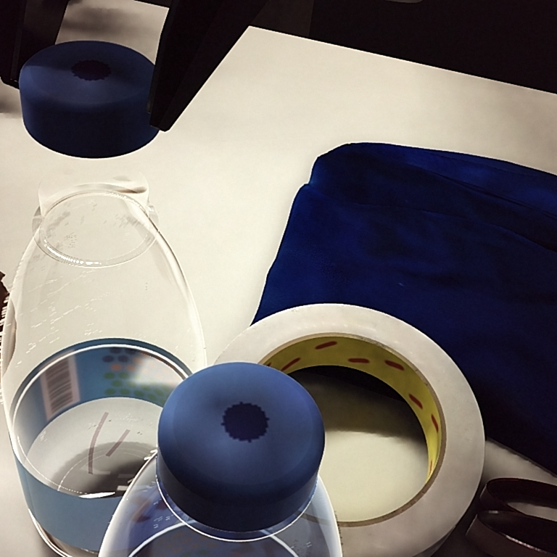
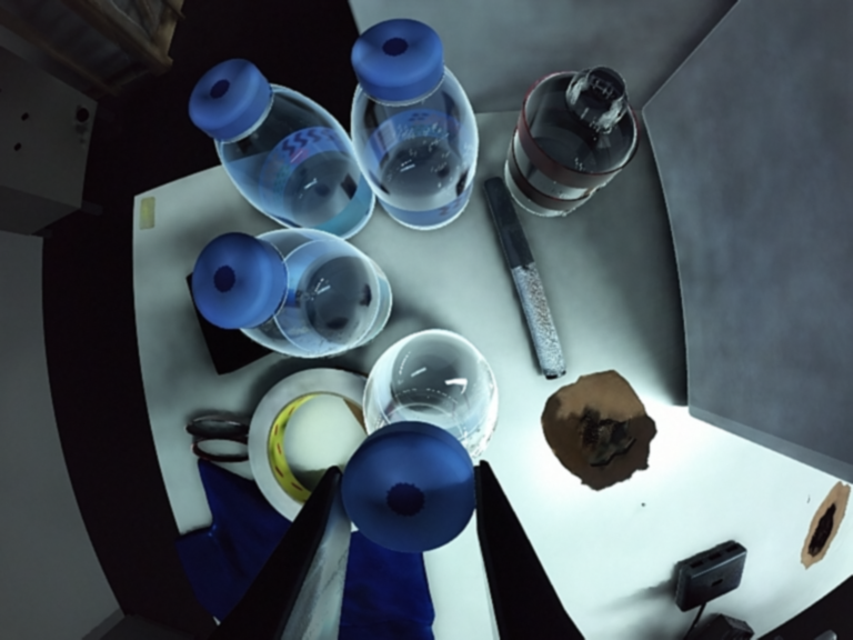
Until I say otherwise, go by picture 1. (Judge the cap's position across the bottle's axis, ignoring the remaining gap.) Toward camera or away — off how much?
1.5 mm away from the camera.
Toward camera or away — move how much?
1.5 mm toward the camera.
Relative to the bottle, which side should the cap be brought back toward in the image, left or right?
Left
